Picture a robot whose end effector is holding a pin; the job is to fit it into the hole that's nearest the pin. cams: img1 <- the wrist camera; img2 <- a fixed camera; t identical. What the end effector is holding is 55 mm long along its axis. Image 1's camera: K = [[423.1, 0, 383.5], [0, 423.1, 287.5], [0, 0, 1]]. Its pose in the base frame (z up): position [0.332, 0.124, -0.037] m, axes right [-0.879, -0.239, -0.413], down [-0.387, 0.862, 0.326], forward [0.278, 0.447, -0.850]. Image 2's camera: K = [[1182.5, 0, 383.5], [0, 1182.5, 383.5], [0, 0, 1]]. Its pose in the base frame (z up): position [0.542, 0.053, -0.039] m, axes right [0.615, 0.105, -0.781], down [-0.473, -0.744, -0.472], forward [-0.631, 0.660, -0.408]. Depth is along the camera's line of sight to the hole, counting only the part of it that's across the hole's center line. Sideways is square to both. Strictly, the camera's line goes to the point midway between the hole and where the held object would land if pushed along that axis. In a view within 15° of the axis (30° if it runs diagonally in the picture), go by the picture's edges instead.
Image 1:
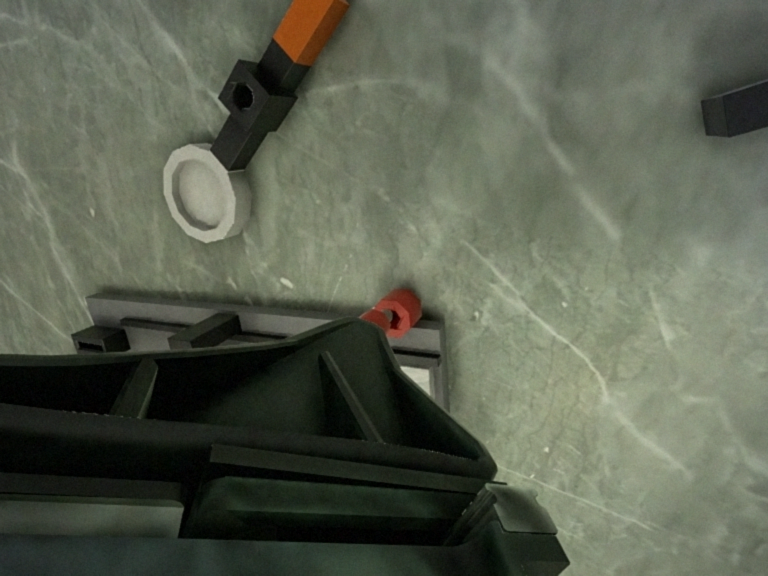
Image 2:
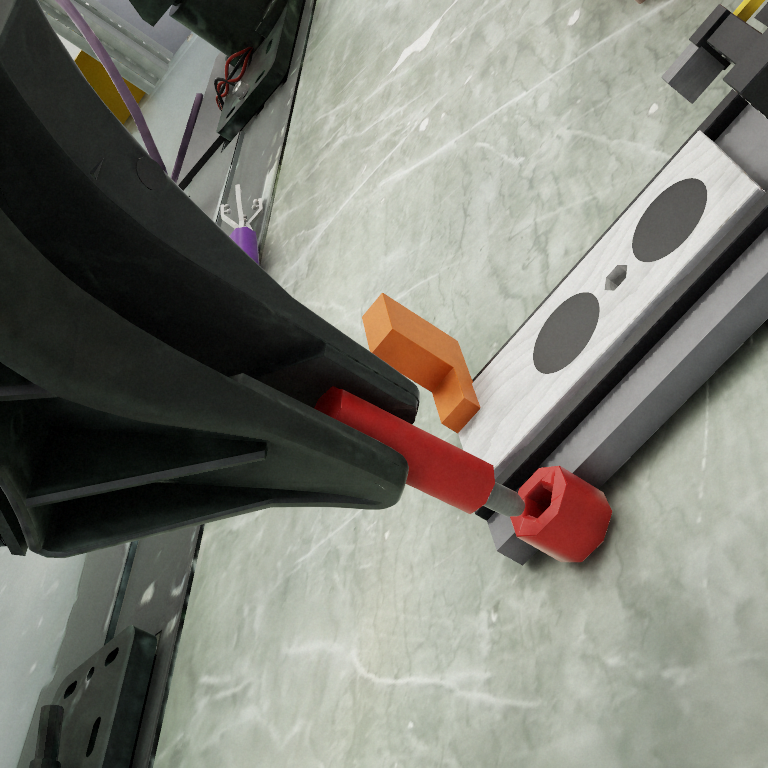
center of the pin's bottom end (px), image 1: (388, 313)
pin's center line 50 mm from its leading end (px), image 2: (343, 422)
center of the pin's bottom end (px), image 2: (520, 508)
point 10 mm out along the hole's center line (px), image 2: (505, 482)
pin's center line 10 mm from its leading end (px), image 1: (379, 321)
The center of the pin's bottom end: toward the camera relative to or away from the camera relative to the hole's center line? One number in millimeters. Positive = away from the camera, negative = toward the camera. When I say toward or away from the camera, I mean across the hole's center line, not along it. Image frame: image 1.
-4.6
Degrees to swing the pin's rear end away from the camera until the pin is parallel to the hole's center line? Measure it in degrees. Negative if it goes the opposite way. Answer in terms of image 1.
4
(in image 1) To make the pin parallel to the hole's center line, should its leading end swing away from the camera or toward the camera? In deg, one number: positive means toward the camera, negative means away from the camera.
4
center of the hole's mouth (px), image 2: (537, 500)
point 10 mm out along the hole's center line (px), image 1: (381, 328)
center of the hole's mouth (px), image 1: (390, 319)
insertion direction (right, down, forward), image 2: [0.78, 0.47, 0.41]
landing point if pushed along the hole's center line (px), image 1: (393, 309)
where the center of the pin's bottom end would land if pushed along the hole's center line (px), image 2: (537, 518)
